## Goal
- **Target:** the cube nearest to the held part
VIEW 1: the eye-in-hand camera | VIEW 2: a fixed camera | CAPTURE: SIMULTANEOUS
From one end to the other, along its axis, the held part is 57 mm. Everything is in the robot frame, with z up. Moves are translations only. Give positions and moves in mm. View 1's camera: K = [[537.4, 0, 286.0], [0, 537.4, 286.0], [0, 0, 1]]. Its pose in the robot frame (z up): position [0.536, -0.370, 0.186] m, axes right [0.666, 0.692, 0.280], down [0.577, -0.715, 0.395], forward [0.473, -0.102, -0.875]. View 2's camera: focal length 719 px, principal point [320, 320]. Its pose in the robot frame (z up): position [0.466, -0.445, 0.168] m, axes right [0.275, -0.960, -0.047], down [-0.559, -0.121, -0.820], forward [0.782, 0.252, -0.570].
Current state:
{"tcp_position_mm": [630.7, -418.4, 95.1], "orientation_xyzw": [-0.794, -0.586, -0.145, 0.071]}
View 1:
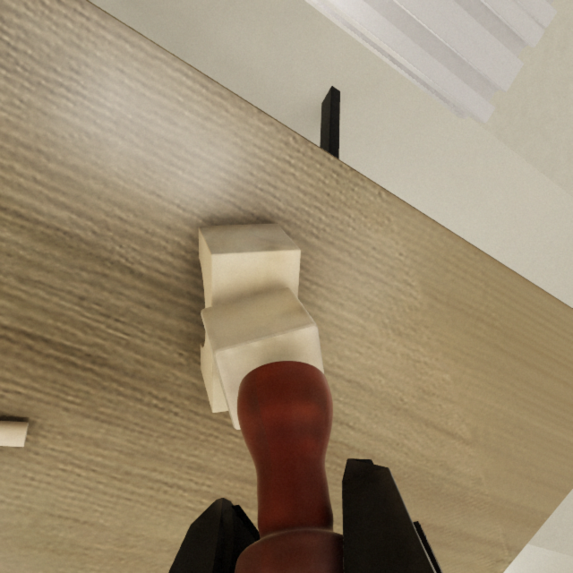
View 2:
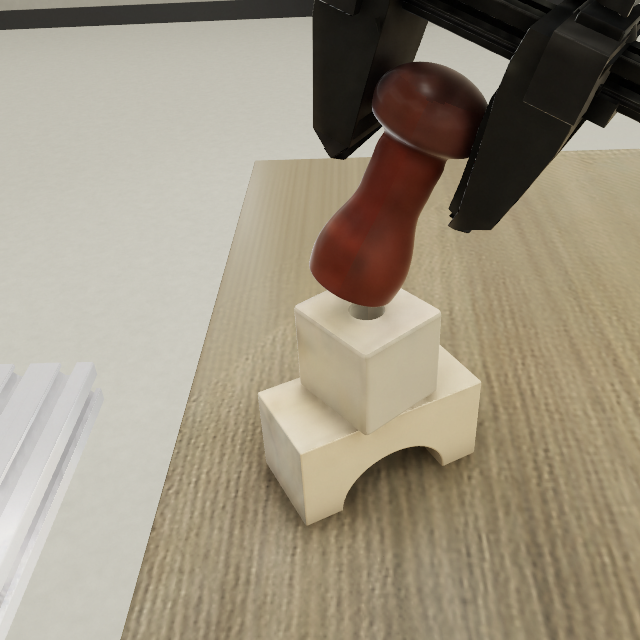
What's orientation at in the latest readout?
[-0.794, -0.586, -0.145, 0.071]

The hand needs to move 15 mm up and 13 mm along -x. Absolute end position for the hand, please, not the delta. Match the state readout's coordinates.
[617.7, -418.4, 110.1]

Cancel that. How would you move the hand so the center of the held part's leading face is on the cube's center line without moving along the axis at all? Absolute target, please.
[635.1, -421.7, 95.1]
